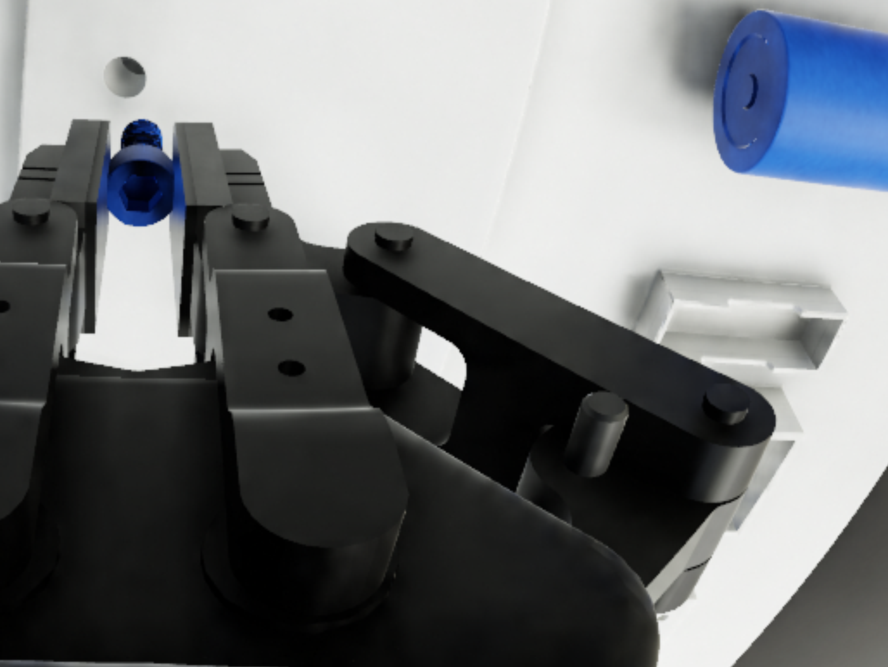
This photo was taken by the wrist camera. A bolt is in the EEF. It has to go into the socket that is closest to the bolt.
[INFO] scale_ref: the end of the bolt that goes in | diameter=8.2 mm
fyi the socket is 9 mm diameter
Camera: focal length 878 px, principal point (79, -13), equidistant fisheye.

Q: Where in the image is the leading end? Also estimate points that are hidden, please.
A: (141, 137)
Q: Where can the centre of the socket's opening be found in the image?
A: (124, 77)
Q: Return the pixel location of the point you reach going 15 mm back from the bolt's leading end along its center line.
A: (141, 165)
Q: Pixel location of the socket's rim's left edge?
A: (103, 75)
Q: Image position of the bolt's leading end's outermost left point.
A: (121, 136)
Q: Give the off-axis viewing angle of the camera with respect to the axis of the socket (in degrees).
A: 25.3
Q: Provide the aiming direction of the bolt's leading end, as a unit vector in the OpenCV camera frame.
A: [0.08, -0.18, 0.98]
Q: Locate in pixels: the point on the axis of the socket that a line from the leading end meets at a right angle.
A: (113, 92)
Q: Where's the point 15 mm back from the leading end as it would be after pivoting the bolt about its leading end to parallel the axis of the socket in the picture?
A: (122, 170)
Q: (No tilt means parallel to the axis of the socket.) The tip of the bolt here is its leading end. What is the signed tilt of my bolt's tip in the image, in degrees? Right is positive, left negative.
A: -12.9°
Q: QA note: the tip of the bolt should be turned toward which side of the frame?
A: Right
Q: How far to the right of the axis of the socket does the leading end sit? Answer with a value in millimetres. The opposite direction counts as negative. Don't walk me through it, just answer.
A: 6
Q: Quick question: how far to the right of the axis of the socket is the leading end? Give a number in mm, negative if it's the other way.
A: 6
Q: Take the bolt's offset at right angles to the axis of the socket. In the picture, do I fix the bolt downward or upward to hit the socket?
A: Fix it upward in the picture.
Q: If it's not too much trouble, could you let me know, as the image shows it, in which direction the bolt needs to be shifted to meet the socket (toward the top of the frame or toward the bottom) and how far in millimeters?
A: Toward the top of the frame, 9 mm
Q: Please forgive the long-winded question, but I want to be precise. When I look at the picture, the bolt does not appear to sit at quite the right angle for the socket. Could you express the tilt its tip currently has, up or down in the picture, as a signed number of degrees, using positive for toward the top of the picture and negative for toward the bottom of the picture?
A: -4.9°
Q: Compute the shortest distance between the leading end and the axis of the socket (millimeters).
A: 11
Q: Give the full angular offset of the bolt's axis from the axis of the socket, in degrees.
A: 13.8
